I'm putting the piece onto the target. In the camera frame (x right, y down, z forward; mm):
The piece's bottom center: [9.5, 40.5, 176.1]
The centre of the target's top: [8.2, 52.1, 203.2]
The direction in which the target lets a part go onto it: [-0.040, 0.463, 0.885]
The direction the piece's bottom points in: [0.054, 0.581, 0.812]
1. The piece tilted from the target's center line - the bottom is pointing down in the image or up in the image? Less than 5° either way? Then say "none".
Down
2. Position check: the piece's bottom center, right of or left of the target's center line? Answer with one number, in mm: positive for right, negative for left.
0
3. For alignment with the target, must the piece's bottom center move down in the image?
No
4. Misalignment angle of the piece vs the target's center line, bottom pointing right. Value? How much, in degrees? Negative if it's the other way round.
+5
